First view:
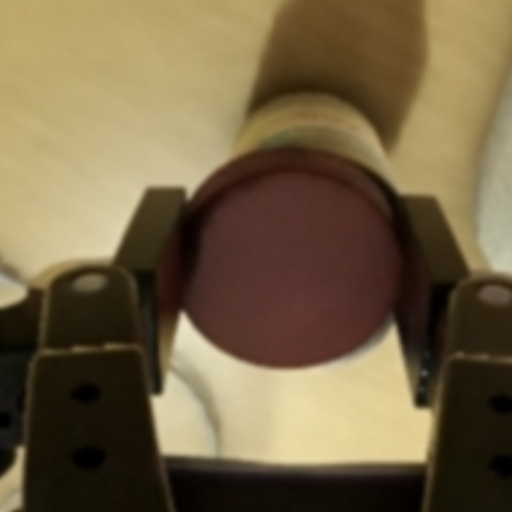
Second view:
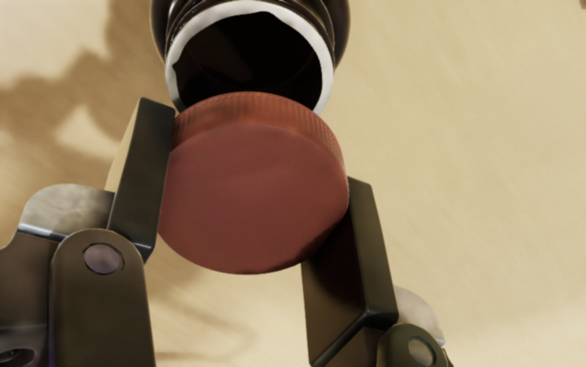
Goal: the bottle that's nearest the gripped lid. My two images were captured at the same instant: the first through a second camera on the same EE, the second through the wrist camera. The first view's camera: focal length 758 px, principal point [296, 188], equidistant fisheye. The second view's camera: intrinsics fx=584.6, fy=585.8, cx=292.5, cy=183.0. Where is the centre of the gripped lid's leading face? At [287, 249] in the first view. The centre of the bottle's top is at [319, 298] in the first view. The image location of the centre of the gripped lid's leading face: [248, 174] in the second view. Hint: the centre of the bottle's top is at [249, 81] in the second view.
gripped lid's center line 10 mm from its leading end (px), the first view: [287, 276]
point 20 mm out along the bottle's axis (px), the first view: [324, 350]
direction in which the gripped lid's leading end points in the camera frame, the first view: [-0.02, -0.41, 0.91]
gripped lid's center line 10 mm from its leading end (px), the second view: [249, 205]
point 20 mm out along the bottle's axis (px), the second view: [248, 141]
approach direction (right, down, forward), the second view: [-0.04, -0.67, 0.74]
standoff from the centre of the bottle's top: 10 mm
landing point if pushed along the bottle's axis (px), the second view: [249, 146]
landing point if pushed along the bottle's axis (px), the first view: [287, 228]
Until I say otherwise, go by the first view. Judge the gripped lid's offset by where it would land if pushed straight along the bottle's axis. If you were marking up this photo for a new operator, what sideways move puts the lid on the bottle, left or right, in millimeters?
Right, 6 mm
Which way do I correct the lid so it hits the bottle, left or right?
right
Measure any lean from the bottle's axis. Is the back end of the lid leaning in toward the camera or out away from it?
away
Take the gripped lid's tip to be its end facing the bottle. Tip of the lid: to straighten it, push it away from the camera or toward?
Away
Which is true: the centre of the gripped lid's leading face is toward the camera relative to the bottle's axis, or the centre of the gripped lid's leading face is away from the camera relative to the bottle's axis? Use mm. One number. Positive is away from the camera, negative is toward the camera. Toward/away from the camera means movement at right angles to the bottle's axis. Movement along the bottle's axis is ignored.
-16
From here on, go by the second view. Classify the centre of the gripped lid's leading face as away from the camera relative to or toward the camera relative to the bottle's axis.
away
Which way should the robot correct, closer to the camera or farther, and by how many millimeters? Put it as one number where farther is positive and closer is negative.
-17 mm
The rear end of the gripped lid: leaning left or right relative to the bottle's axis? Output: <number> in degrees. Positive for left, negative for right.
-1
